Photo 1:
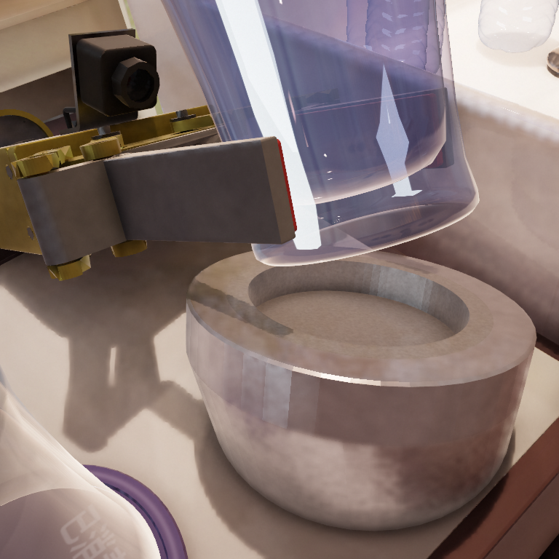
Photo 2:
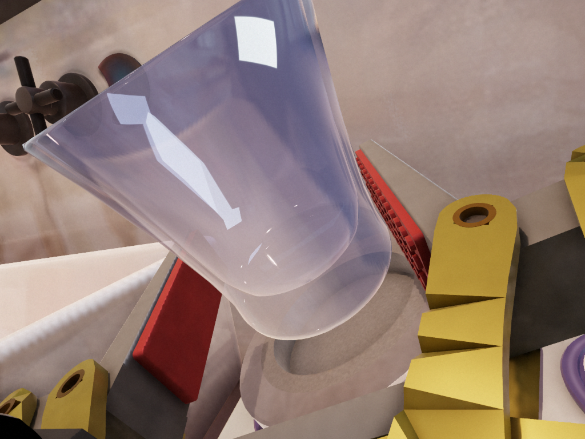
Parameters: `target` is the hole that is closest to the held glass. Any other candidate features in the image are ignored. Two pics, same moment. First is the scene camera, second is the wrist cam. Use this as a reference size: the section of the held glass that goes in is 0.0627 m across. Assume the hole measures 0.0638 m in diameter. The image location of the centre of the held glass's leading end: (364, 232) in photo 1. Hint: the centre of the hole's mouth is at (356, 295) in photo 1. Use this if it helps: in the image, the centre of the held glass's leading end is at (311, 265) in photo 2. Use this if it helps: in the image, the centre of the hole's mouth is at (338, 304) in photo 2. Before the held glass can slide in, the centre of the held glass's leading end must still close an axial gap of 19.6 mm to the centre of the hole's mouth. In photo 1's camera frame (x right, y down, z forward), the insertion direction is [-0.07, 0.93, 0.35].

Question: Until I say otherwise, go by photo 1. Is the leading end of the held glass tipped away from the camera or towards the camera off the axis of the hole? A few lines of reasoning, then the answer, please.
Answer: If it were straight, the held glass would be seen about 75° from end-on
It's seen about 80° from end-on
Its tail end leans 80 - 75 = 5° away from the camera, so its leading end points towards the camera
Answer: Towards

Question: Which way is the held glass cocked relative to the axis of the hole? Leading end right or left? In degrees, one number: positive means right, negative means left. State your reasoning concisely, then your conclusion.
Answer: Leading end at (364, 232)
50 mm back along its center line: (318, 49)
If it were straight, that would be at (389, 38)
The difference has a component of 70.7 px left
At about 3.93 px/mm, that's 70.7 / 3.93 = 18.0 mm
Its tail end leans asin(18.0 / 50) = 21° that way, so its leading end points right
Answer: 21
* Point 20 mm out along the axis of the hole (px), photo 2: (309, 266)
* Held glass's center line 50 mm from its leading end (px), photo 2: (239, 161)
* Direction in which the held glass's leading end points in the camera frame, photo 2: [0.46, 0.70, 0.55]
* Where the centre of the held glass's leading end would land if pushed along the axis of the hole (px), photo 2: (339, 302)
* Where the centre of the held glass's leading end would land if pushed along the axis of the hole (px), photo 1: (356, 296)

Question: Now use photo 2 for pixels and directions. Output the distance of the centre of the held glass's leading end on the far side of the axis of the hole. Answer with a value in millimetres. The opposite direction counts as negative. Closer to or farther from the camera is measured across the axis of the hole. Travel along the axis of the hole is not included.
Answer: 0.3
